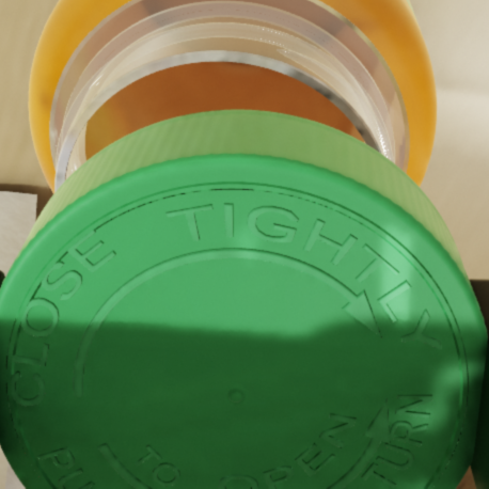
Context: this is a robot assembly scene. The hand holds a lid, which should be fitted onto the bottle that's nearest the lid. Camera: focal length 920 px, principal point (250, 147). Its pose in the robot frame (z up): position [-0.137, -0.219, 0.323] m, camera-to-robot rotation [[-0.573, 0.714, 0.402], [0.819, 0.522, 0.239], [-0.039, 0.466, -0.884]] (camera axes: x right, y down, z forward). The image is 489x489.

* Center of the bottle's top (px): (222, 207)
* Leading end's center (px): (240, 325)
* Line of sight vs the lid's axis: 31 deg
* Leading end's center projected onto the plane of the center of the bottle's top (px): (248, 221)
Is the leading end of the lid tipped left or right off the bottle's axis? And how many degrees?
0 deg
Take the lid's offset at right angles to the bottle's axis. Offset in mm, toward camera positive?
-2 mm
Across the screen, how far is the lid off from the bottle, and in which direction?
5 mm to the right
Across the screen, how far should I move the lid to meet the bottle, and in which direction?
5 mm to the left
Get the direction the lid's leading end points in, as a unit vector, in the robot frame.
[0.12, 0.07, -0.99]
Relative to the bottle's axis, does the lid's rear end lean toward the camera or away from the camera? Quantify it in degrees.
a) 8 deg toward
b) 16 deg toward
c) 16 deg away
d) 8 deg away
a
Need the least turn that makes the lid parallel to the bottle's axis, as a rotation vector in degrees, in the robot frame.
[-4, 7, 0]
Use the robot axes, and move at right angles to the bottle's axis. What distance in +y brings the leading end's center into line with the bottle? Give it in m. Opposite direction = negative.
-0.006
